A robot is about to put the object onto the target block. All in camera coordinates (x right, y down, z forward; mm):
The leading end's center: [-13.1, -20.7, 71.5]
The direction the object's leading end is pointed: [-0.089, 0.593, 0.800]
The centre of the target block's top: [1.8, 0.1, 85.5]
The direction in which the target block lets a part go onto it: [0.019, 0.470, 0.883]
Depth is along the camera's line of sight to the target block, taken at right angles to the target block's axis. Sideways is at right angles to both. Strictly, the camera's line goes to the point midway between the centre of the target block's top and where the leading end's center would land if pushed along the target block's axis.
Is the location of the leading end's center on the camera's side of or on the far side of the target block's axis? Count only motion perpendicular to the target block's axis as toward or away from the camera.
far side

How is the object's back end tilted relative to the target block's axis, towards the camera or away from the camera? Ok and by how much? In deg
away, 7.5°

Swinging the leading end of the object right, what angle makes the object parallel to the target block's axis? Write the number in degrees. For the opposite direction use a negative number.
+7.3

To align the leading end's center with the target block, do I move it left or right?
right
